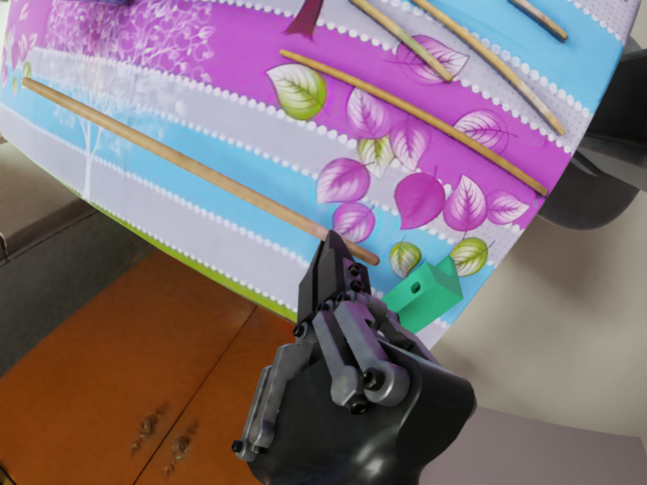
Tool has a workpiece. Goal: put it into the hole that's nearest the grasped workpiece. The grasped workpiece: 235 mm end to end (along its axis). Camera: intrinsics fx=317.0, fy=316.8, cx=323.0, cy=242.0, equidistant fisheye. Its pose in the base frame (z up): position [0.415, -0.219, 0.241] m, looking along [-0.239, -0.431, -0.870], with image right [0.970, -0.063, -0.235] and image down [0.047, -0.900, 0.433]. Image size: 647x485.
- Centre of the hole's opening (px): (415, 287)
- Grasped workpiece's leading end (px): (377, 262)
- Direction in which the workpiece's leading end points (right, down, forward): [0.80, 0.41, 0.44]
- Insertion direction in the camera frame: [0.79, 0.41, 0.46]
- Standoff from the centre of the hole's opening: 30.8 mm
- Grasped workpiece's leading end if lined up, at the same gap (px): (384, 271)
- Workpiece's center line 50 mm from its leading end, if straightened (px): (313, 227)
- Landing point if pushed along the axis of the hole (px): (408, 278)
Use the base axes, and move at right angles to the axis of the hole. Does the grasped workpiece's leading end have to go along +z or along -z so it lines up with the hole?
+z
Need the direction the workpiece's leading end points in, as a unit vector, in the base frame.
[0.69, -0.60, -0.39]
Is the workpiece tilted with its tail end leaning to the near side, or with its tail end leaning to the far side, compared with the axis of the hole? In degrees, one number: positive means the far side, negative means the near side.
+1.4
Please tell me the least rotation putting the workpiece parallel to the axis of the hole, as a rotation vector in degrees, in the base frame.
[0, 1, -1]
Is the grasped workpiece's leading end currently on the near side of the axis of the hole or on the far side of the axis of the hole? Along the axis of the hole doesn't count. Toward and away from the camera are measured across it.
Far side
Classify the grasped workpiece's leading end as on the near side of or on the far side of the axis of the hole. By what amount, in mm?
Far side, 9.7 mm
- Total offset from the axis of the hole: 10.1 mm
